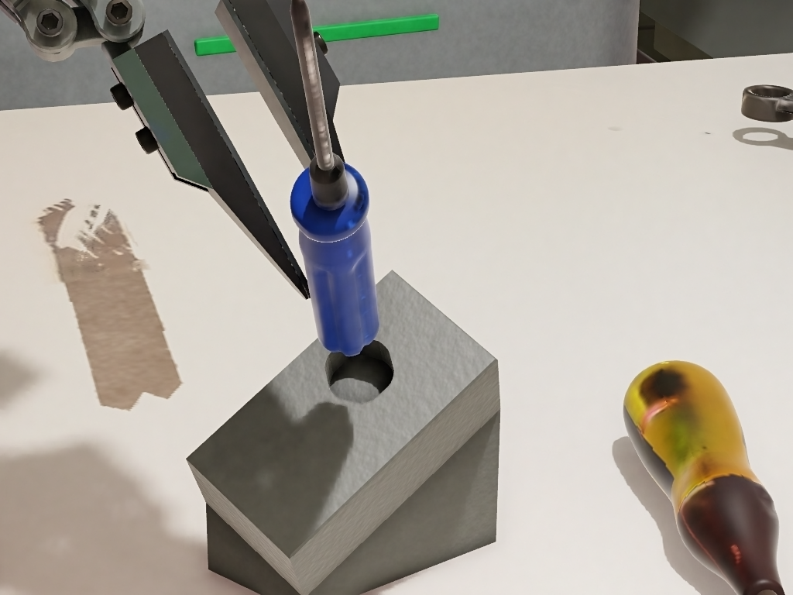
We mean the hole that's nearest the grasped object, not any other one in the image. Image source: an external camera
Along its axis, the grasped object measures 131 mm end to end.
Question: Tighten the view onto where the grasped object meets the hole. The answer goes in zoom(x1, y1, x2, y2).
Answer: zoom(200, 200, 500, 500)
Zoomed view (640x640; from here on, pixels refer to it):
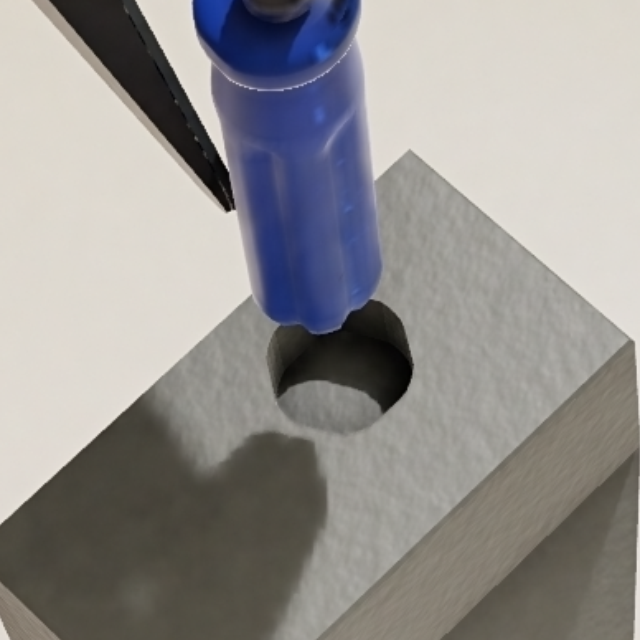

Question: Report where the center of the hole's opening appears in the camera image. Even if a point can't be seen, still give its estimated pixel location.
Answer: (339, 361)

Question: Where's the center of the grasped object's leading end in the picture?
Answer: (317, 286)

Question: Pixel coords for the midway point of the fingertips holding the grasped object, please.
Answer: (299, 178)

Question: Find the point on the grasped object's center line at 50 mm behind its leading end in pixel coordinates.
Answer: (283, 67)

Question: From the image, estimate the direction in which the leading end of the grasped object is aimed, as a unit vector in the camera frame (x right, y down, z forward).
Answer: [0.04, 0.41, 0.91]

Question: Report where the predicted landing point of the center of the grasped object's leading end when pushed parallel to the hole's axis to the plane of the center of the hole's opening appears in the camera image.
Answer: (334, 367)

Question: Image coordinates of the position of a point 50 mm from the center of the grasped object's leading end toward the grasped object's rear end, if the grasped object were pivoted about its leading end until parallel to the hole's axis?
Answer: (264, 42)

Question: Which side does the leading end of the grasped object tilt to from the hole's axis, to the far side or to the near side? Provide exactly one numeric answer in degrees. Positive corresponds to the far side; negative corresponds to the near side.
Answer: +3

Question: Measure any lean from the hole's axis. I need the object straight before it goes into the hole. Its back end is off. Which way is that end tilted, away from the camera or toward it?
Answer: Toward the camera.

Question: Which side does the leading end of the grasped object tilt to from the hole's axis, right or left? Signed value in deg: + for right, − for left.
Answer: -1

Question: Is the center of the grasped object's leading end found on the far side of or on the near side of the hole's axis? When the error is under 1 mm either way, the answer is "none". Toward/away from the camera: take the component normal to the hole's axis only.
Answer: none
